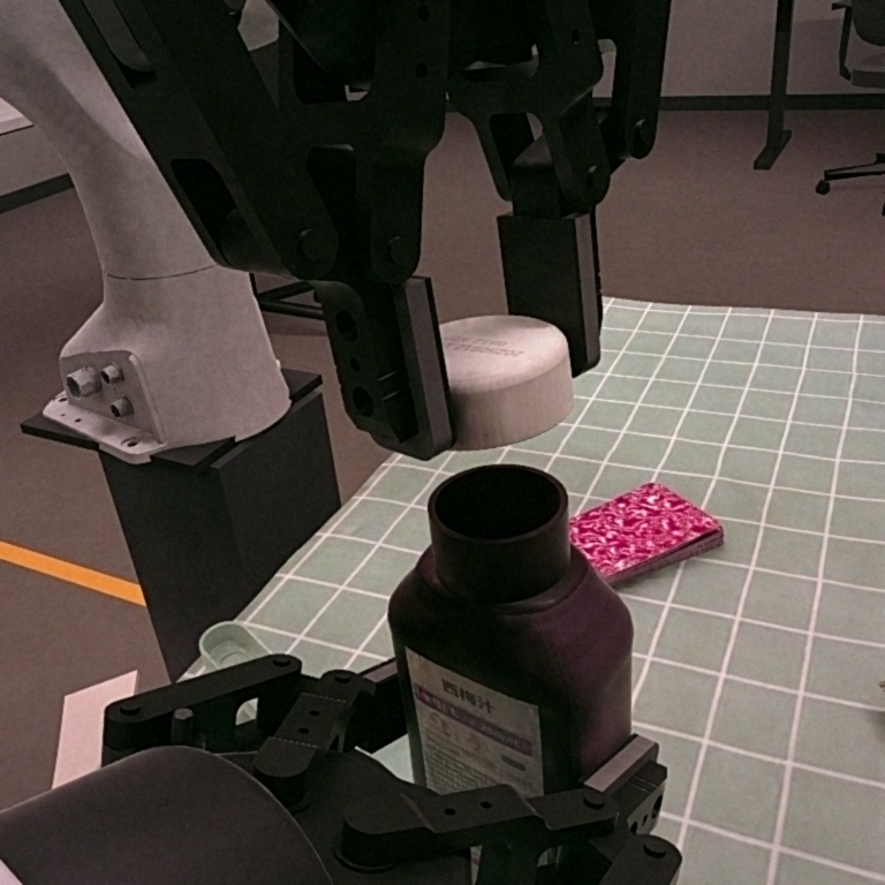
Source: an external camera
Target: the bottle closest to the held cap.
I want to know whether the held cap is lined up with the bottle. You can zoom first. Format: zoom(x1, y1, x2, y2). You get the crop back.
zoom(310, 280, 620, 590)
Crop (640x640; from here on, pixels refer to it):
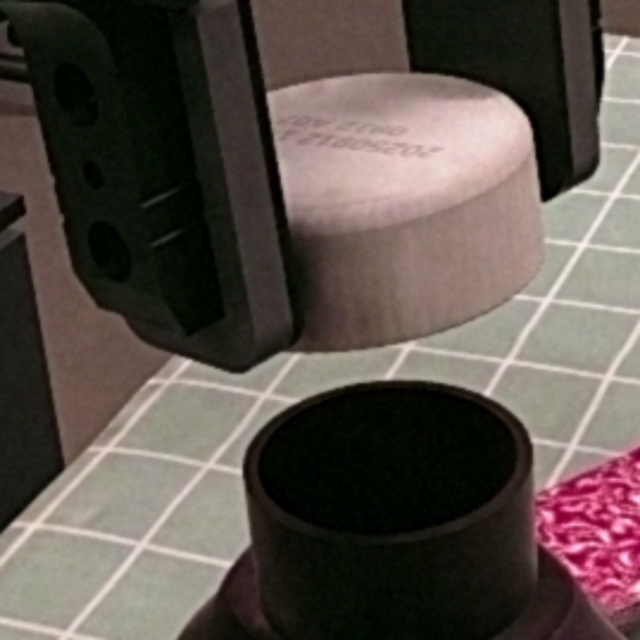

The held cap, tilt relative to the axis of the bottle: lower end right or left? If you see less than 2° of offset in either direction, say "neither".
right

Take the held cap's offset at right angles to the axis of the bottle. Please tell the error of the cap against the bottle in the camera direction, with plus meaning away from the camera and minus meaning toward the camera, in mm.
-1.1 mm

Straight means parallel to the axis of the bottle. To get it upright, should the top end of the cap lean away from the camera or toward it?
toward

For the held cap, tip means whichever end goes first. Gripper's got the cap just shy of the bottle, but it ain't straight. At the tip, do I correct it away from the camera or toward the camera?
Away

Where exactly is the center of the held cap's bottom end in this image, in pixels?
(359, 268)

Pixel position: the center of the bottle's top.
(386, 455)

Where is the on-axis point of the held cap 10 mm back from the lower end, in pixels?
(347, 186)

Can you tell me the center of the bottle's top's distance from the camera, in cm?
22.7 cm

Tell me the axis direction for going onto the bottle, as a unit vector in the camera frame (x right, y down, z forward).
[0.09, 0.87, 0.49]

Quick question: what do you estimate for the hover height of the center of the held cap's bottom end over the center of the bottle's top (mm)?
25.8

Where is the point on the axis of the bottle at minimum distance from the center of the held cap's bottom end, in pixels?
(372, 263)

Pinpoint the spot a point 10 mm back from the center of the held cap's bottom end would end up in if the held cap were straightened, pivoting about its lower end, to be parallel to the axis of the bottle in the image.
(353, 187)

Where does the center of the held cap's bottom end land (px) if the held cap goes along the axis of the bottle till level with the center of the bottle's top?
(374, 461)
